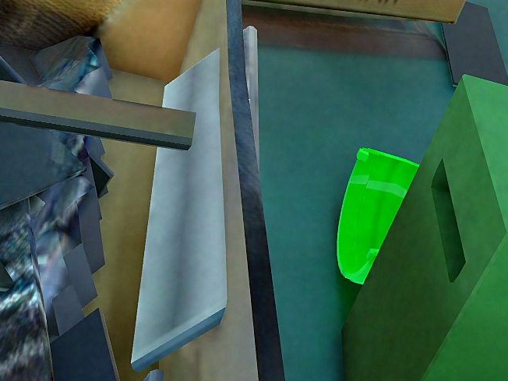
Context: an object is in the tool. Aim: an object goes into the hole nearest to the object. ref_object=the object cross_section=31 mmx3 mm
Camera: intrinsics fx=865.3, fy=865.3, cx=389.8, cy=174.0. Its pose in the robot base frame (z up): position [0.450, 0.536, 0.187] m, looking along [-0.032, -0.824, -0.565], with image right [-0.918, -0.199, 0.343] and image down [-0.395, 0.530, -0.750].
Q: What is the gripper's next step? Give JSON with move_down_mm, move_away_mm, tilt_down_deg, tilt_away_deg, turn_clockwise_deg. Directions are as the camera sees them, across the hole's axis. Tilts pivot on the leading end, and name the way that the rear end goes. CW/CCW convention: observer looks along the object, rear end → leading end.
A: {"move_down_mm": 6.3, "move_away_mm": 4.9, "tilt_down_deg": -4, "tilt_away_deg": -3, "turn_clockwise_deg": 26}

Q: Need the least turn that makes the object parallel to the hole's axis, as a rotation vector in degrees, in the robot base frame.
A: [1, -5, 0]

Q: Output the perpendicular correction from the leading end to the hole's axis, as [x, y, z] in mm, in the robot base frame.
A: [0.0, -0.1, -8.0]

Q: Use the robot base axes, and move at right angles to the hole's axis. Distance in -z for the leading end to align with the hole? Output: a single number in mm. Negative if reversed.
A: 8.0

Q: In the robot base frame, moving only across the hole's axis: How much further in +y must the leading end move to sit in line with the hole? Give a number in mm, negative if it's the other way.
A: -0.1
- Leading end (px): [193, 131]
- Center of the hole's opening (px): [446, 219]
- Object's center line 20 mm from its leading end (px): [90, 114]
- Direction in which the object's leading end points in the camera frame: [0.96, 0.15, 0.23]
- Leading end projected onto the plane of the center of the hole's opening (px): [460, 193]
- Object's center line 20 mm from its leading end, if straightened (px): [91, 107]
